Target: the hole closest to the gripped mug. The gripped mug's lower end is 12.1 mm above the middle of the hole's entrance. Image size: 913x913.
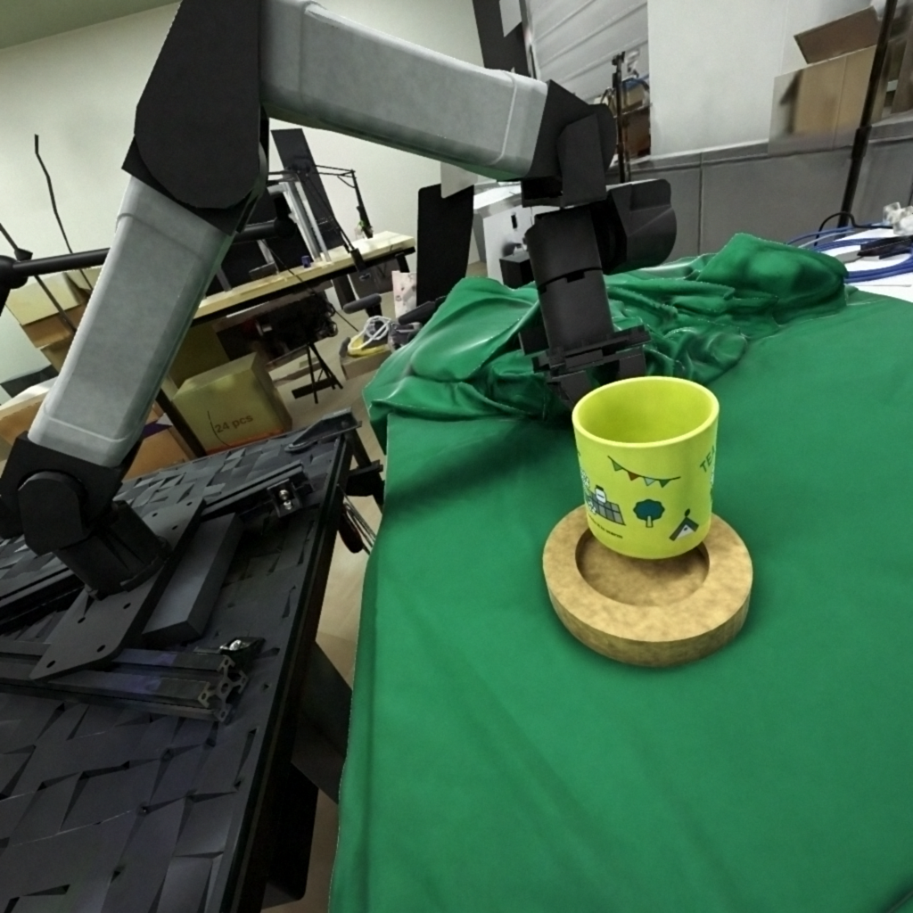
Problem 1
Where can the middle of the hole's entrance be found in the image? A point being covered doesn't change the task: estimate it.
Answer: (638, 554)
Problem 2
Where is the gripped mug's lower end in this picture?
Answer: (645, 518)
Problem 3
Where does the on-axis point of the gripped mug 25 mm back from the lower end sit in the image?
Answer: (644, 492)
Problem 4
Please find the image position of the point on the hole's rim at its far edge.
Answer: (636, 511)
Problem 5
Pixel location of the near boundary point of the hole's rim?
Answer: (641, 606)
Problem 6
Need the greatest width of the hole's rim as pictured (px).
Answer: 135
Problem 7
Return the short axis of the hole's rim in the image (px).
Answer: 94
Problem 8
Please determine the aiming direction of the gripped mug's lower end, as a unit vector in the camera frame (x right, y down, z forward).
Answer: [0.26, 0.81, 0.53]
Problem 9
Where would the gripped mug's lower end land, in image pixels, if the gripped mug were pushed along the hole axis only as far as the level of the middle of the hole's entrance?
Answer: (646, 529)
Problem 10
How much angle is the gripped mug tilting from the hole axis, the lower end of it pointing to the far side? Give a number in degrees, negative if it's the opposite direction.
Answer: -1
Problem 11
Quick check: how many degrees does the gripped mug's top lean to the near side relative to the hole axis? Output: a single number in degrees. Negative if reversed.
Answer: -1
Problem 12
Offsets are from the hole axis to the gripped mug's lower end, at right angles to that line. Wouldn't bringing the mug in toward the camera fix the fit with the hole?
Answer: Yes
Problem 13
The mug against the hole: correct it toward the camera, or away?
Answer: toward the camera
